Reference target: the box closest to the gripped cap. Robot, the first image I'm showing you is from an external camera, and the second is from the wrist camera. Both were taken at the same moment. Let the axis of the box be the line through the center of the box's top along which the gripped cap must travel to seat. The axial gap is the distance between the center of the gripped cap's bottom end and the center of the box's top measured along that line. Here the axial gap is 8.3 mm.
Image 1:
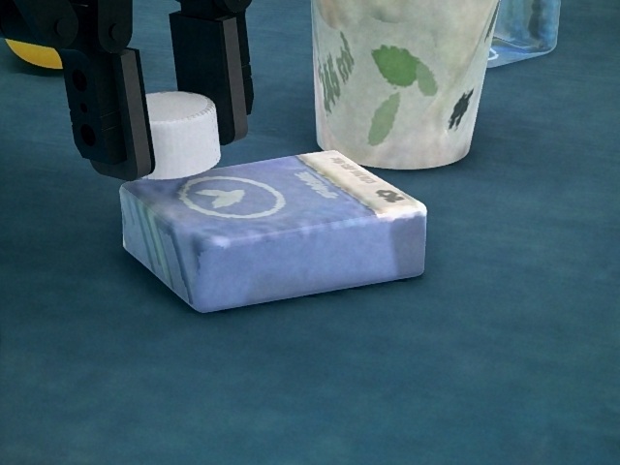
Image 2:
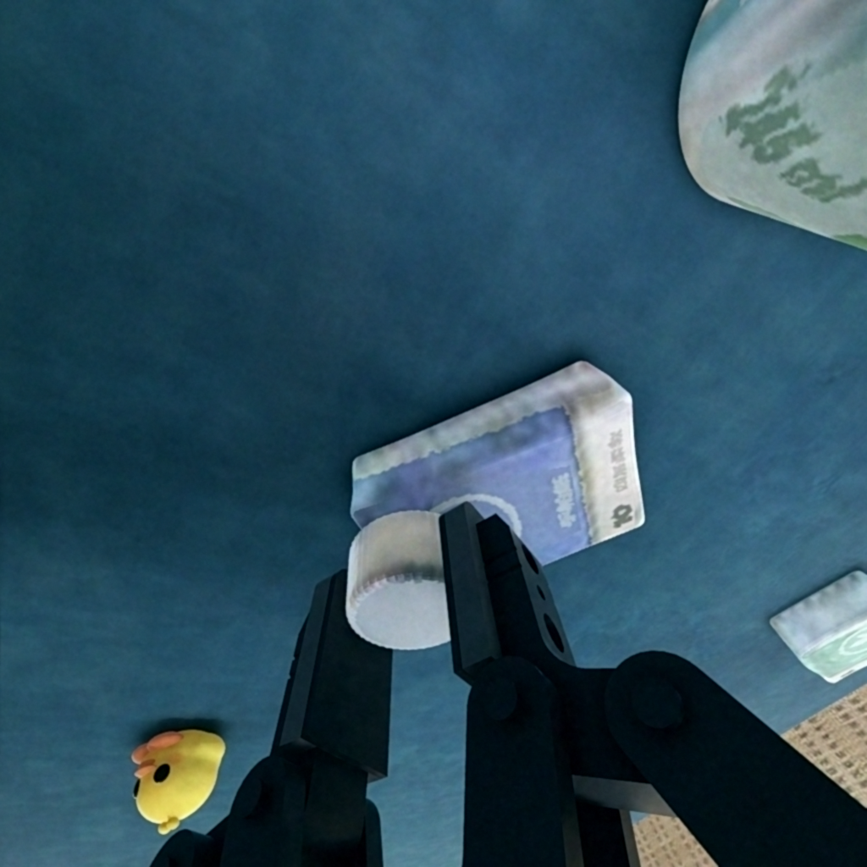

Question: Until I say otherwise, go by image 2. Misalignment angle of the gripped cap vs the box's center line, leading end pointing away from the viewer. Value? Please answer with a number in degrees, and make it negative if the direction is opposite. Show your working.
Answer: If it were straight, the gripped cap would be seen about 51° from end-on
It's seen about 50° from end-on
Its back end leans 51 - 50 = 1° toward the viewer, so its leading end points away from the viewer
Answer: 1
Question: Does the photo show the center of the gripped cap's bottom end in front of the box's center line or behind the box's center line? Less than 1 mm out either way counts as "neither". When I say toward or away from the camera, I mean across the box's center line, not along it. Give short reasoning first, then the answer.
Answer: Image 2: leading end at (411,553), box at (512,523)
Image 1: leading end at (169,161), box at (271,192)
Let g be the gap along the axis, d the offset away from image 2's camera, and s the offset to the right in image 2
s ≈ -27.5 mm
In image 2 it looks -3.2 mm out along the axis: 0.78 g + 0.62 d + 0.09 s = -3.2
In image 1 it looks 7.6 mm out along the axis: 0.93 g - 0.33 d + 0.15 s = 7.6
Solving: g = 8.4 mm, d = -11.8 mm
Answer: in front
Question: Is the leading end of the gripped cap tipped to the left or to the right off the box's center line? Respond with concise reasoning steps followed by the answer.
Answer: Leading end at (411,553)
10 mm back along its center line: (413,588)
If it were straight, that would be at (418,587)
The difference has a component of 4.5 px to the left
At about 4.41 px/mm, that's 4.5 / 4.41 = 1.0 mm
Its back end leans asin(1.0 / 10) = 6° that way, so its leading end points to the right
Answer: right
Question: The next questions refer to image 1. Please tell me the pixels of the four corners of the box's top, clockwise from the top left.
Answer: (116,181), (336,147), (427,203), (198,242)
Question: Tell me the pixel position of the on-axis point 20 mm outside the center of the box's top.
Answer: (274,127)
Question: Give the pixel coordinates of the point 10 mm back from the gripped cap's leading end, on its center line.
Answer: (166,128)
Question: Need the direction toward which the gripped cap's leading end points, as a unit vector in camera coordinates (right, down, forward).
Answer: [0.06, 0.92, 0.38]
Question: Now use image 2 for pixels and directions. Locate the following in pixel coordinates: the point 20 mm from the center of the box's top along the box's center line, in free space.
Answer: (540,584)
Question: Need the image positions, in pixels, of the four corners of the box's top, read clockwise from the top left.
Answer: (346,518), (634,398), (646,528), (422,617)
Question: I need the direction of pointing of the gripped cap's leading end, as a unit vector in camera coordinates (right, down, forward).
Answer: [-0.09, -0.57, 0.81]
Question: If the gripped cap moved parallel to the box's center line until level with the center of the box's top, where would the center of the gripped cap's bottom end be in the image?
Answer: (406,528)
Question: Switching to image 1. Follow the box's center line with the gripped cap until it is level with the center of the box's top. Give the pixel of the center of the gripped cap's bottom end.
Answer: (168,188)
